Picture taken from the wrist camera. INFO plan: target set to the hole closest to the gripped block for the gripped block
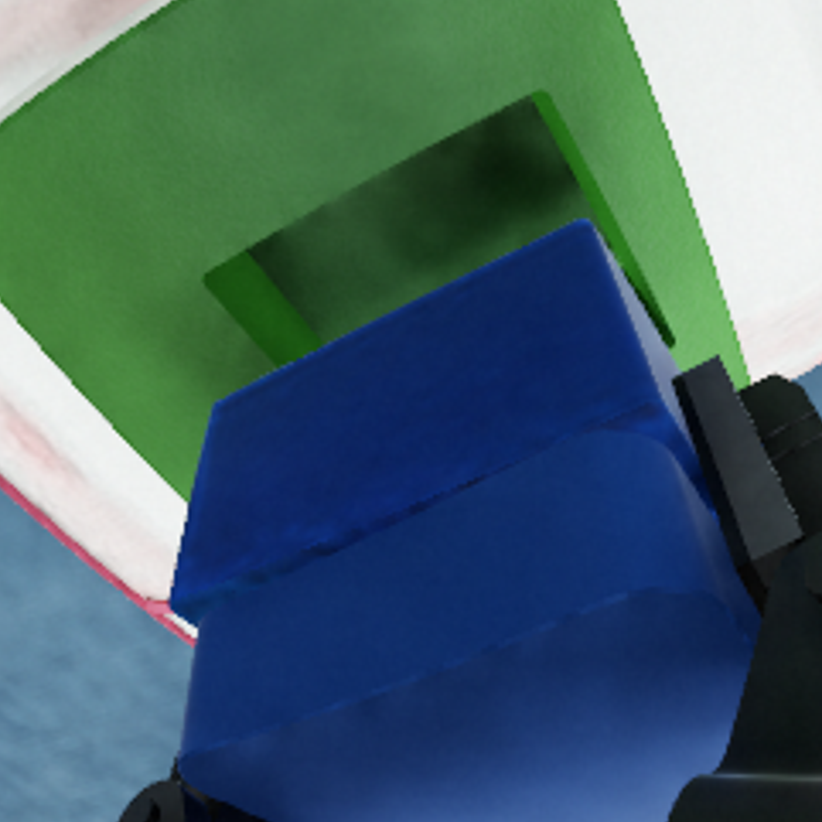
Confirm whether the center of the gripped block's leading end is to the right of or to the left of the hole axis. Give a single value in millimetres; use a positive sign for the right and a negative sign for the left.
-1.9
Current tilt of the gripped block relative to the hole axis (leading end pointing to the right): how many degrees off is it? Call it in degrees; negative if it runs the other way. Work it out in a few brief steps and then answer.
Leading end at [489, 437]
50 mm back along its center line: [527, 726]
If it were straight, that would be at [581, 706]
The difference has a component of 57.4 px to the left
At about 8.67 px/mm, that's 57.4 / 8.67 = 6.6 mm
Its back end leans asin(6.6 / 50) = 8° that way, so its leading end points to the right
=> 8
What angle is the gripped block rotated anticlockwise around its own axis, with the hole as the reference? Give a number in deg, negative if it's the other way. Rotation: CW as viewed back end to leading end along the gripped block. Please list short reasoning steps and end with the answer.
Across its leading end, its midline runs from [319, 511] to [680, 351]
Matched to the hole, that would run from [314, 506] to [683, 359]
So it's rolled about 3° anticlockwise
=> 3
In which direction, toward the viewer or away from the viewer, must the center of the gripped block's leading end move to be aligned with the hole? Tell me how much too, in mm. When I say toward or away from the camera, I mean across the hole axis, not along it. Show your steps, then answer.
Leading end at [489, 437], hole at [458, 312]
Gap along the axis ≈ 29.5 mm
Pushed straight in, it lands at [455, 338]
Its miss has a component of 23.3 px away from the viewer
Scale that way ≈ 4.57 px/mm
Offset = 23.3 / 4.57 = 5.1 mm
=> 5.1 mm toward
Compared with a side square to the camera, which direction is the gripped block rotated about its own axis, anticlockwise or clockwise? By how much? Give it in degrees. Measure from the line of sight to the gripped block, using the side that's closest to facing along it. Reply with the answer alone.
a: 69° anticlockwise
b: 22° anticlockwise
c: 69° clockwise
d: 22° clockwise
b
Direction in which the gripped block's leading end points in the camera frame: [-0.09, -0.61, 0.79]
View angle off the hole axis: 32°
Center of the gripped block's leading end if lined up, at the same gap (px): [492, 409]
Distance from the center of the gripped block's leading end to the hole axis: 5.4 mm
